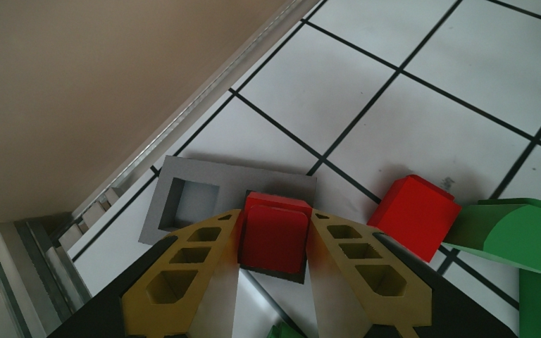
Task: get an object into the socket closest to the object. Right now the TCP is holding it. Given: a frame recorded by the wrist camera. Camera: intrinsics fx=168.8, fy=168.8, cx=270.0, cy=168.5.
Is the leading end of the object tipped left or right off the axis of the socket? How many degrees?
8 degrees left
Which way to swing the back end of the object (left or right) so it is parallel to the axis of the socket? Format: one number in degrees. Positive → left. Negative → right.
8
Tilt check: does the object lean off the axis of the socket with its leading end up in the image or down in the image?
up
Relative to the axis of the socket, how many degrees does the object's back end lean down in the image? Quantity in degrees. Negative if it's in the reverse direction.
14
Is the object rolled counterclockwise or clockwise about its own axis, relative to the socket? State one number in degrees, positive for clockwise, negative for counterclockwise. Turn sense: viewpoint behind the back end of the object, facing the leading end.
1
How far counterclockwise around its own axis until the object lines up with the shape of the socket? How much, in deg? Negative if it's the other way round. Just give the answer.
1
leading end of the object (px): (273, 222)
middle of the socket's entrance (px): (268, 222)
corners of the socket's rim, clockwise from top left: (246, 189), (301, 198), (292, 261), (234, 247)
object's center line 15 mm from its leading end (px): (273, 232)
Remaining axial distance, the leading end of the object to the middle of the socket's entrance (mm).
Can't tell exactly when looking along the axis: about 3 to 15 mm. A side view would settle it.
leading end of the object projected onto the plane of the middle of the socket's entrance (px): (274, 221)
